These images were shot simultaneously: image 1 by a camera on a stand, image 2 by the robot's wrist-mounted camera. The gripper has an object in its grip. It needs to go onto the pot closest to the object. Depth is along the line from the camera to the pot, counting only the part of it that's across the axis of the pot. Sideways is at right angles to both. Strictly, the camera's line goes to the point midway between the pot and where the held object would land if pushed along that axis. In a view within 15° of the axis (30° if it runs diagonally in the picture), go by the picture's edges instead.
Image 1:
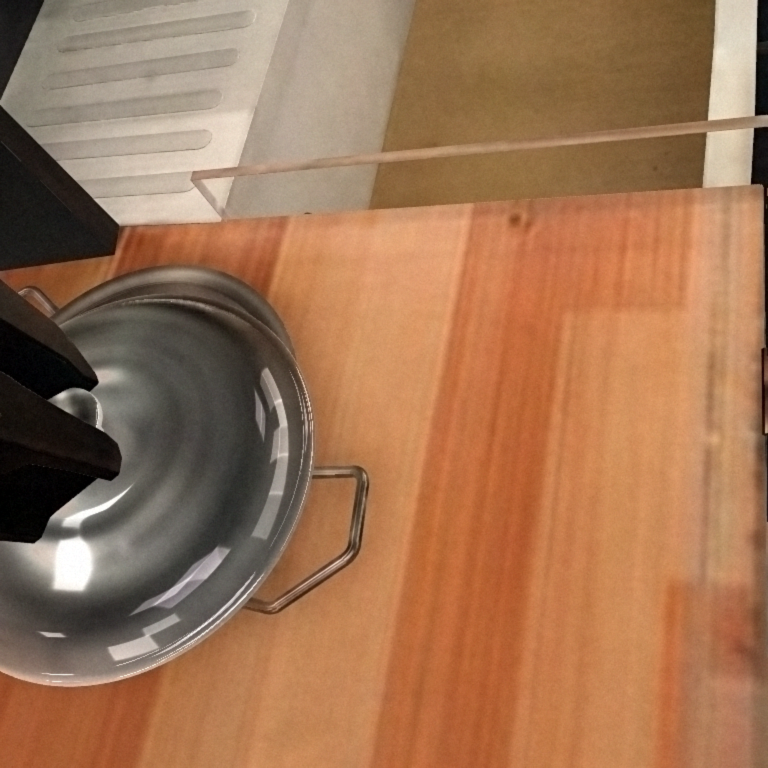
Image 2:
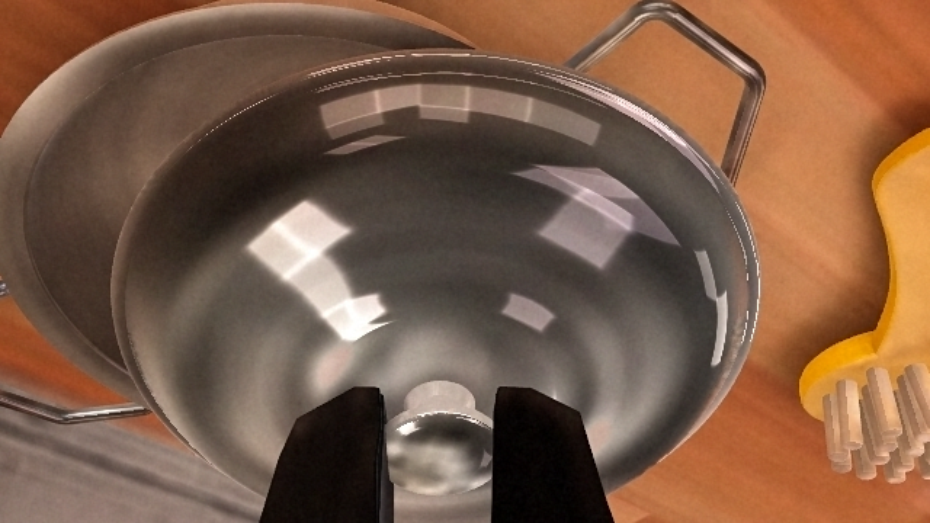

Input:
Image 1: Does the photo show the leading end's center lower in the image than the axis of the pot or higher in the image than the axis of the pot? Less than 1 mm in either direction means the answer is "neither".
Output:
Lower

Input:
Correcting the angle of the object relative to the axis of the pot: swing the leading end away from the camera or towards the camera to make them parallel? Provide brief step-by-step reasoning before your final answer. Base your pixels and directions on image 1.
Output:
If it were straight, the object would be seen about 42° from end-on
It's seen about 39° from end-on
Its back end leans 42 - 39 = 3° towards the camera, so its leading end points away from the camera
Answer: Towards

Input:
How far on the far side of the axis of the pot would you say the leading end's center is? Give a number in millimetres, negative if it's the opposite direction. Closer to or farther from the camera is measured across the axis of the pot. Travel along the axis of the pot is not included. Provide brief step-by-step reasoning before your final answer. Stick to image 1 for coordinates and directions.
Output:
Image 1: leading end at (116, 468), pot at (120, 429)
Image 2: leading end at (440, 335), pot at (313, 276)
Let g be the gap along the axis, d the offset away from image 1's camera, and s the offset downward in image 1
s ≈ 8.2 mm
In image 1 it looks -4.2 mm out along the axis: 0.68 g + 0.73 d - 0.02 s = -4.2
In image 2 it looks 18.9 mm across the axis (right is positive): -0.79 d + 0.61 s = 18.9
Solving: g = 13.0 mm, d = -17.6 mm
Answer: -17.6

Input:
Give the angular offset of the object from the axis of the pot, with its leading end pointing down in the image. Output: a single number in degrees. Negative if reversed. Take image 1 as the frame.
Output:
6
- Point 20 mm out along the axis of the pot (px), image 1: (68, 395)
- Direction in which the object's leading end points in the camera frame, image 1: [0.23, 0.48, 0.84]
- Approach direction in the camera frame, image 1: [0.33, 0.42, 0.84]
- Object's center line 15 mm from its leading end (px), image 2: (441, 413)
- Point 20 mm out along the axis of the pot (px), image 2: (303, 381)
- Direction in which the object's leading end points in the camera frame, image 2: [-0.04, -0.64, 0.77]
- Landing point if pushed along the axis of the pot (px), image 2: (438, 270)
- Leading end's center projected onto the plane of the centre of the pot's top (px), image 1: (148, 487)

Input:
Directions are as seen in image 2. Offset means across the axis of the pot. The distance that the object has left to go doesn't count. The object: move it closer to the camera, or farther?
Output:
Farther

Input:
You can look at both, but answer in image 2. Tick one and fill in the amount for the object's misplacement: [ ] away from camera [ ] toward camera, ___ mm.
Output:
Toward camera, 2.6 mm
